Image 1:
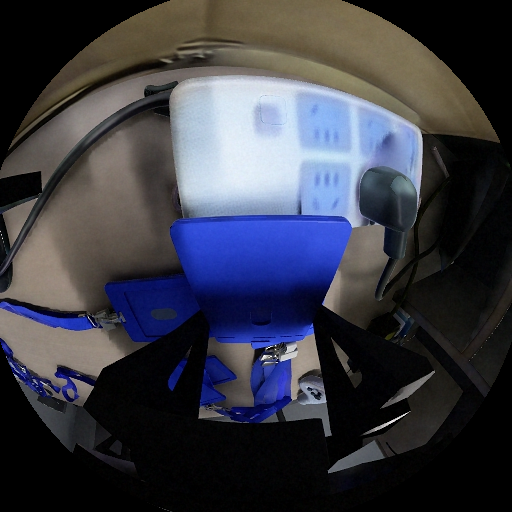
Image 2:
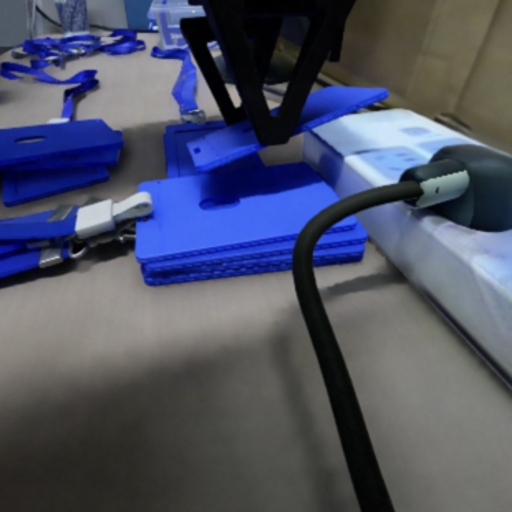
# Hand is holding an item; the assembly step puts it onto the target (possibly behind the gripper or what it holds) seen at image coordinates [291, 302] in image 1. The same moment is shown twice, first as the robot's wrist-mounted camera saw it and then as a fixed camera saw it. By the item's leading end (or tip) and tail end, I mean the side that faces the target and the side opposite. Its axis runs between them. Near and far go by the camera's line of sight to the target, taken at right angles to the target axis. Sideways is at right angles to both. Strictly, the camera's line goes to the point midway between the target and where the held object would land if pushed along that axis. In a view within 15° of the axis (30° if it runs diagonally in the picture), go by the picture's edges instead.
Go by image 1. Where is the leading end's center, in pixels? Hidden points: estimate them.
x=261, y=301
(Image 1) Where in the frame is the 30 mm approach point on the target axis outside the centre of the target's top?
x=306, y=328
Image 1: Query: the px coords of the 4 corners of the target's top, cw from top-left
x=246, y=245, x=338, y=235, x=315, y=333, x=251, y=350
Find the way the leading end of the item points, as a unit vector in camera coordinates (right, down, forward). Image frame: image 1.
[-0.02, -0.68, 0.73]
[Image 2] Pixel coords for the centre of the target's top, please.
x=237, y=200
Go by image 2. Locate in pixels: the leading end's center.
x=276, y=126
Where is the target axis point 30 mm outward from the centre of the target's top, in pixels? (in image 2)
x=236, y=151
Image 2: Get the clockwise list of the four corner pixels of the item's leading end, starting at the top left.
x=188, y=148, x=331, y=91, x=392, y=96, x=198, y=175
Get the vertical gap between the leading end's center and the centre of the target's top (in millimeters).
27.5
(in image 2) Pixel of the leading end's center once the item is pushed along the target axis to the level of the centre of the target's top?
x=274, y=165
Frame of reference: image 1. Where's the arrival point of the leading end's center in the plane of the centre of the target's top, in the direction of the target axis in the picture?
x=250, y=275
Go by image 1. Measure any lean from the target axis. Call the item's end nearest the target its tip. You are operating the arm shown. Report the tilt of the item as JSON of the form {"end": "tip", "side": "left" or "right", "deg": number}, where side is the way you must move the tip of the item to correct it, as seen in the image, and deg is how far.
{"end": "tip", "side": "left", "deg": 18}
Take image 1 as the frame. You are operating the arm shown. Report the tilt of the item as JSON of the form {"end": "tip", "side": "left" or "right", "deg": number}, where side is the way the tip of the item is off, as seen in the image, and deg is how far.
{"end": "tip", "side": "right", "deg": 18}
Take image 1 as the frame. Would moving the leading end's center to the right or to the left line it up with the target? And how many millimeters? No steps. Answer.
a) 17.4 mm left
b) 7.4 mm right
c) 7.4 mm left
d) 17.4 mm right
d
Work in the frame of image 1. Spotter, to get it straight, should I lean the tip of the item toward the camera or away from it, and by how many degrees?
Away from the camera, 9°
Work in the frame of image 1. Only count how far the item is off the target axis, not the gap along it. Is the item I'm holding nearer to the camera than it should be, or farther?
It's nearer than it should be.
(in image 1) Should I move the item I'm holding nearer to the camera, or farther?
I should move it farther.
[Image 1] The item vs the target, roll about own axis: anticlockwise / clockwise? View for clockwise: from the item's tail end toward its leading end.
anticlockwise
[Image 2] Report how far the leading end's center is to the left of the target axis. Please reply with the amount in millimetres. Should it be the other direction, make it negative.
-22.2
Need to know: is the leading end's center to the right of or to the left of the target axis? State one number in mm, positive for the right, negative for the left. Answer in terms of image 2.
22.2
